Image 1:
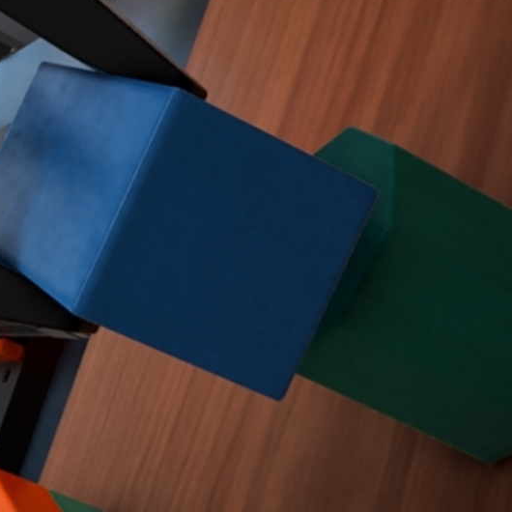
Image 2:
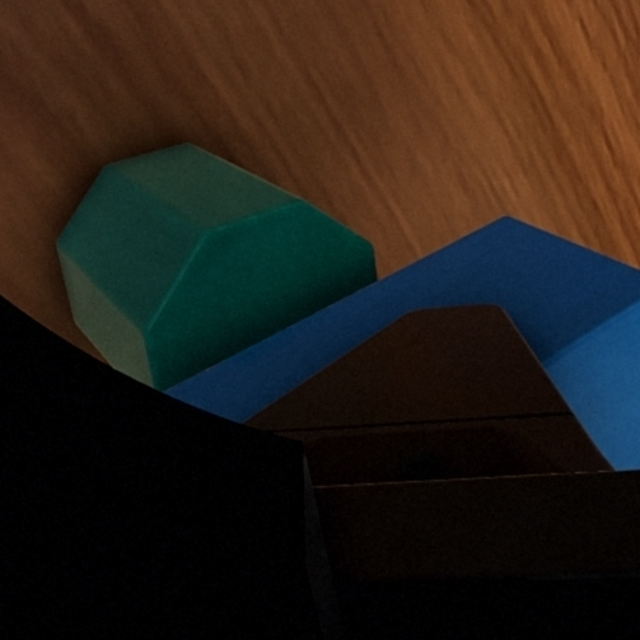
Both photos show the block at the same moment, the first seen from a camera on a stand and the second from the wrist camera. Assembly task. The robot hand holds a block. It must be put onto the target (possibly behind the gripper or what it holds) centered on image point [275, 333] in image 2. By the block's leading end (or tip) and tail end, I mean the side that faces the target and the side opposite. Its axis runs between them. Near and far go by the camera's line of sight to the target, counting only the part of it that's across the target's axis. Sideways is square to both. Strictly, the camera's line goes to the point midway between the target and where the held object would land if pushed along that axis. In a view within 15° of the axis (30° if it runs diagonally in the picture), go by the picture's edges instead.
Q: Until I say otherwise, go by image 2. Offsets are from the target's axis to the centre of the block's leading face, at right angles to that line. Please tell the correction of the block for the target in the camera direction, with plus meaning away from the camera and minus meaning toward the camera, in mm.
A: -7 mm
